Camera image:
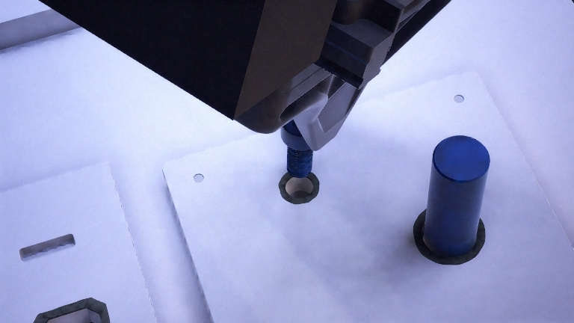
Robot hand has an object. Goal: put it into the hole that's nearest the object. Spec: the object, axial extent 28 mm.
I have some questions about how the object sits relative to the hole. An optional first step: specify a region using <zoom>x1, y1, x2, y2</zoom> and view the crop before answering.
<zoom>240, 110, 350, 220</zoom>
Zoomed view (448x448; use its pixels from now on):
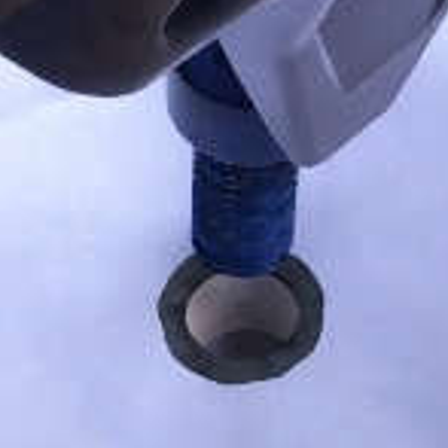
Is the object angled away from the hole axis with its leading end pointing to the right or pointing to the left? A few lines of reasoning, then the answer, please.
Leading end at [242, 238]
10 mm back along its center line: [245, 170]
If it were straight, that would be at [237, 167]
The difference has a component of 7.4 px to the right
At about 13.06 px/mm, that's 7.4 / 13.06 = 0.6 mm
Its top leans asin(0.6 / 10) = 3° that way, so its leading end points to the left
Answer: left
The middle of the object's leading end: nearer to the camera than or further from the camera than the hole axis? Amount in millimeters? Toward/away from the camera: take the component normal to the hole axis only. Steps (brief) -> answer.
Leading end at [242, 238], hole at [241, 310]
Gap along the axis ≈ 0.7 mm
Pushed straight in, it lands at [242, 243]
Its miss has a component of 66.6 px further from the camera
Scale that way ≈ 10.8 px/mm
Offset = 66.6 / 10.8 = 6.2 mm
Answer: further, 6.2 mm
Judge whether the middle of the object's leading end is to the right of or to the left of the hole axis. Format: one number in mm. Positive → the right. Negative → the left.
0.3
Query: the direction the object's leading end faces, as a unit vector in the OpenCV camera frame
[-0.02, 0.53, 0.85]
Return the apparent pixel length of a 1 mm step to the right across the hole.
12.9
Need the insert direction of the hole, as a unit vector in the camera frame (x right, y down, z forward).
[0.04, 0.55, 0.84]
